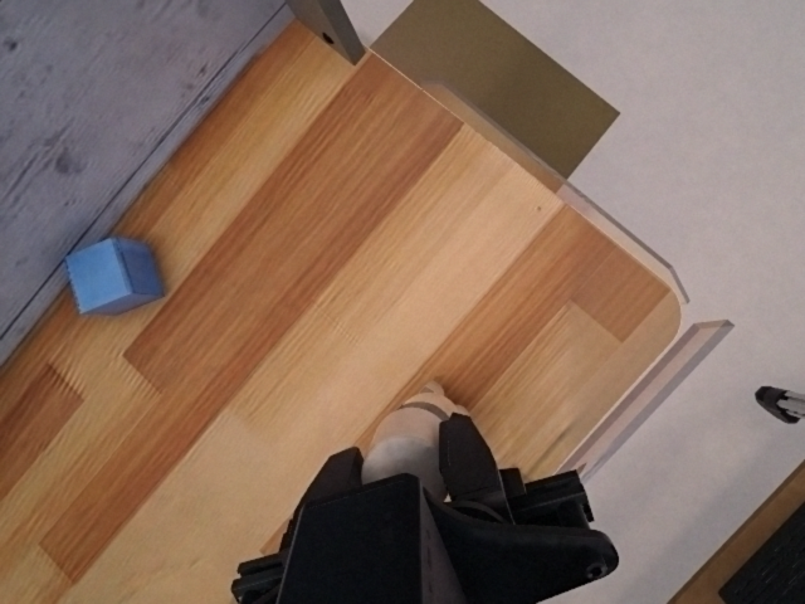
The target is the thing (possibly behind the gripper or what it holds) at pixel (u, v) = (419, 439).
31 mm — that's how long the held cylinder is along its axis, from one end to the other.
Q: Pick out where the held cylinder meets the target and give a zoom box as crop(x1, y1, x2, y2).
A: crop(310, 350, 480, 520)
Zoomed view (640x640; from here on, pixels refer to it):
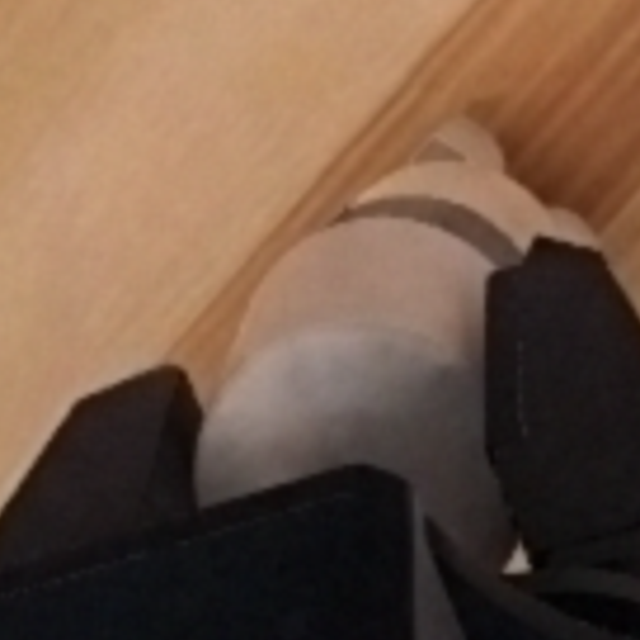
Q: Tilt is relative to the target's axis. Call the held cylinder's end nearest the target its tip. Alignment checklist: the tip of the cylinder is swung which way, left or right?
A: left
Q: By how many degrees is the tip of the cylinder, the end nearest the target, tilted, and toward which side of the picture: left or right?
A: 4° to the left
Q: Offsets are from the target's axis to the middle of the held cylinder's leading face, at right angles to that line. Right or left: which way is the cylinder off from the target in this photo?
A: It's off to the left.
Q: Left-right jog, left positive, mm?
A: -1.8 mm
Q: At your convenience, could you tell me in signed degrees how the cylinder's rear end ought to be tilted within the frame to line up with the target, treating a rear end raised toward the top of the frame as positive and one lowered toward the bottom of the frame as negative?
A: +9°
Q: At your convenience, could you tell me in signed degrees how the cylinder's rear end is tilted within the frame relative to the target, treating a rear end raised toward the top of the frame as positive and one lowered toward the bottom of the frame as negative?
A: -9°
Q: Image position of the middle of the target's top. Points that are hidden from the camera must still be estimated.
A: [413, 336]
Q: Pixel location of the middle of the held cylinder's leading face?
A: [387, 356]
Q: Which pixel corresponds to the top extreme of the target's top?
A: [412, 192]
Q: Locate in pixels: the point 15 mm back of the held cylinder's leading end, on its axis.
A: [374, 415]
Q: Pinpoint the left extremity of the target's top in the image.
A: [273, 332]
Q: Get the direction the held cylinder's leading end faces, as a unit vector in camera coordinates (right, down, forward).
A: [0.09, -0.12, 0.99]
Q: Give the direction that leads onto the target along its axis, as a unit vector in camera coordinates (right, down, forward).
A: [0.17, 0.04, 0.99]
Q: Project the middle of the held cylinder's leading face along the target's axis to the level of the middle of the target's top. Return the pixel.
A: [395, 345]
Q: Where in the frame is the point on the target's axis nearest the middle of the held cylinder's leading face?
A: [405, 347]
